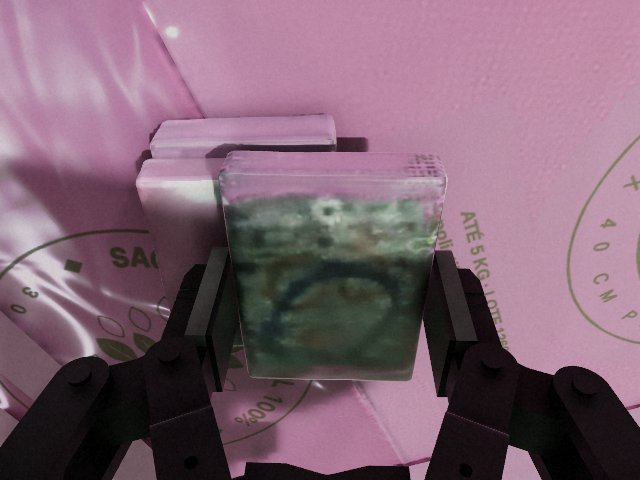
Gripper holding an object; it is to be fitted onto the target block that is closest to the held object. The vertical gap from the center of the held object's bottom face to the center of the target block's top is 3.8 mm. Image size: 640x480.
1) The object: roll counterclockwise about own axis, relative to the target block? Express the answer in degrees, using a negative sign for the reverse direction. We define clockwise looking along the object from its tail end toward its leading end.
-1
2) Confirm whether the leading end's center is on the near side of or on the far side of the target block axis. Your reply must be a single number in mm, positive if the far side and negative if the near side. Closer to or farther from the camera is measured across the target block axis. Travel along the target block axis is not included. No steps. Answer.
-7
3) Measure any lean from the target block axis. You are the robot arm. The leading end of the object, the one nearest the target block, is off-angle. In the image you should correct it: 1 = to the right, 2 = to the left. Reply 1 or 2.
2
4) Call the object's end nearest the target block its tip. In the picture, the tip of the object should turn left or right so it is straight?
left
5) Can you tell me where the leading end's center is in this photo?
x=331, y=265
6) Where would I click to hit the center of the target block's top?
x=252, y=274
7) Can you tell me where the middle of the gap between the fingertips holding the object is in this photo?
x=331, y=276
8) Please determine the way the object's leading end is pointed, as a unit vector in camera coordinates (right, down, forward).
[0.03, -0.62, 0.79]
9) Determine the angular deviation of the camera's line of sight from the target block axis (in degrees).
42°
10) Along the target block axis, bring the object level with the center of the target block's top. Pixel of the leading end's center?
x=330, y=257
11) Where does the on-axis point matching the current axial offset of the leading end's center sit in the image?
x=251, y=282
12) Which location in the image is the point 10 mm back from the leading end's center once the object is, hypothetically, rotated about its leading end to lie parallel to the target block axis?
x=333, y=287
